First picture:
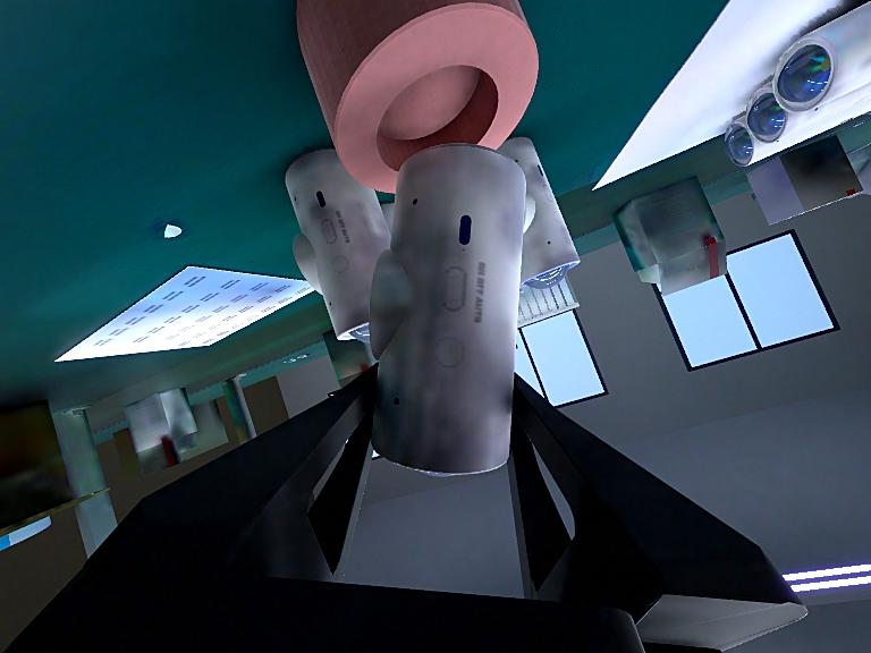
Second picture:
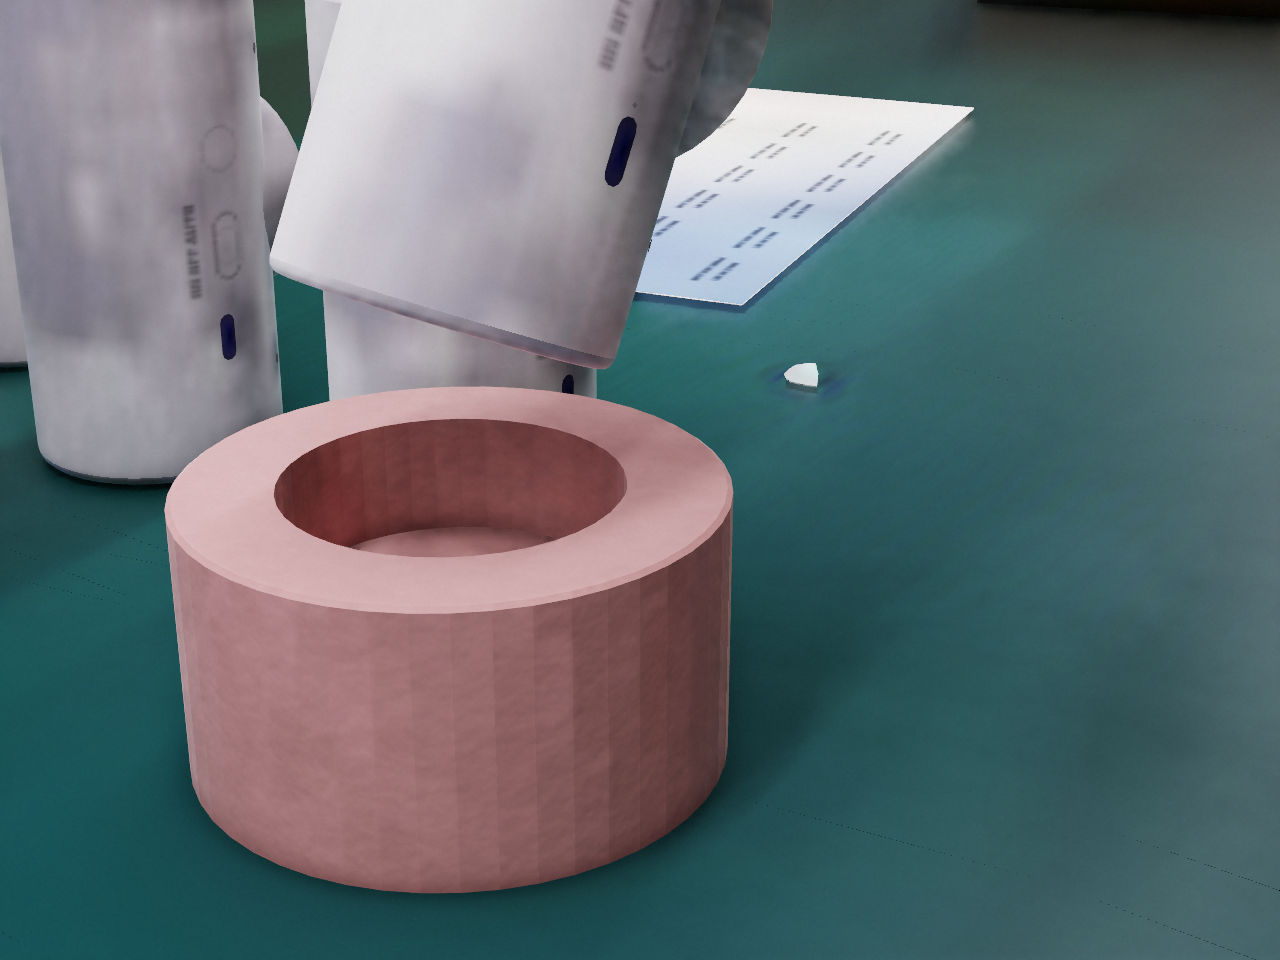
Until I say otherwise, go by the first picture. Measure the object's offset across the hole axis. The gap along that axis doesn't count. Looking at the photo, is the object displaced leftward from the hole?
No

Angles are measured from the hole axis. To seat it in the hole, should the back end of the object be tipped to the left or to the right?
right
